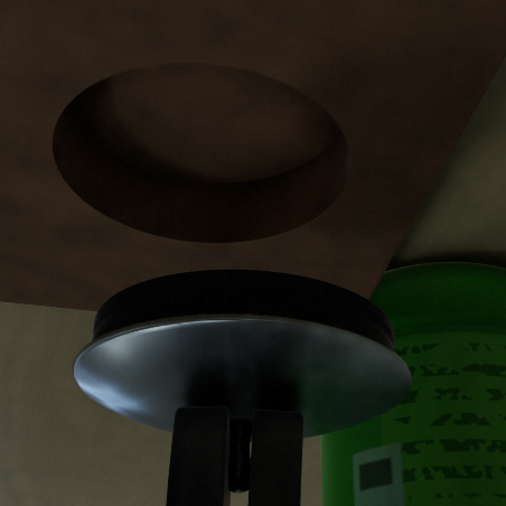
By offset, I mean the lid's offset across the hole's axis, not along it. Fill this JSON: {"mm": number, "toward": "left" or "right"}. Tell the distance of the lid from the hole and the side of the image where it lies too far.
{"mm": 9, "toward": "right"}
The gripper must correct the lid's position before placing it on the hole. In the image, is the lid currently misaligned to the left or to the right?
To the right
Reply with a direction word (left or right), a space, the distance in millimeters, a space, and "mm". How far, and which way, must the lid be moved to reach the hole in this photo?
left 9 mm
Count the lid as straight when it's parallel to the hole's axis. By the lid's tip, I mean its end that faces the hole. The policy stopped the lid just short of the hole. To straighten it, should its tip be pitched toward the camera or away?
Its tip should be pitched away from the camera.
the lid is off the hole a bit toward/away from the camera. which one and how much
toward, 3 mm
